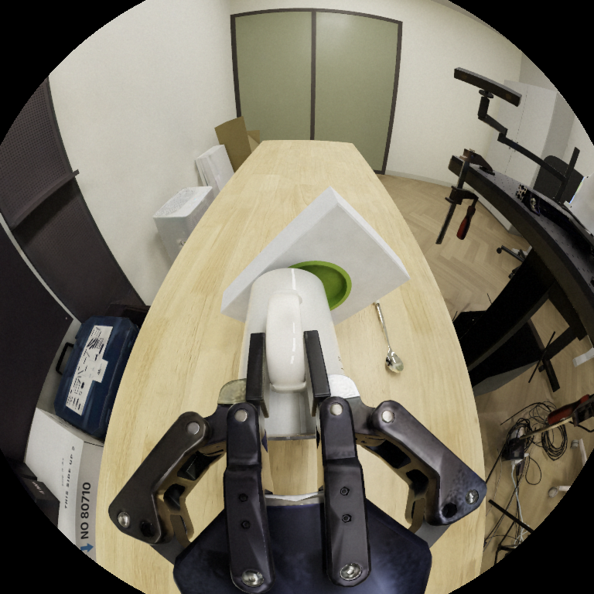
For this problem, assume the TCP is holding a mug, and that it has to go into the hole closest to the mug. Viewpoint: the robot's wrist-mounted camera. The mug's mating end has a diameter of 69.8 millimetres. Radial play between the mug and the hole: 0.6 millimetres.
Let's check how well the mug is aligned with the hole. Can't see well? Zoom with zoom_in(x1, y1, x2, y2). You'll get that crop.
zoom_in(170, 170, 460, 460)
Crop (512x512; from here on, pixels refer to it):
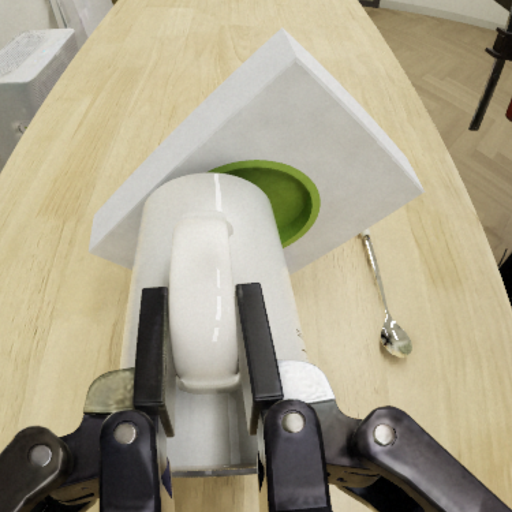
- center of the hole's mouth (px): (248, 215)
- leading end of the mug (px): (207, 215)
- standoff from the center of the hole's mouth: 2 mm
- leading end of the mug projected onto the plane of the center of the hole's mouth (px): (207, 212)
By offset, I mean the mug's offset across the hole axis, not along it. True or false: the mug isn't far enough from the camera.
True
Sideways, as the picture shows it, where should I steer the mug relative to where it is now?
Further right
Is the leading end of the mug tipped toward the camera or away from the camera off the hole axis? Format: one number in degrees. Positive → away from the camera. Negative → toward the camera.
-2
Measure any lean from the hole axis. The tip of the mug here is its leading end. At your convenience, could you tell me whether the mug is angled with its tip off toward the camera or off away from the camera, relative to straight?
Toward
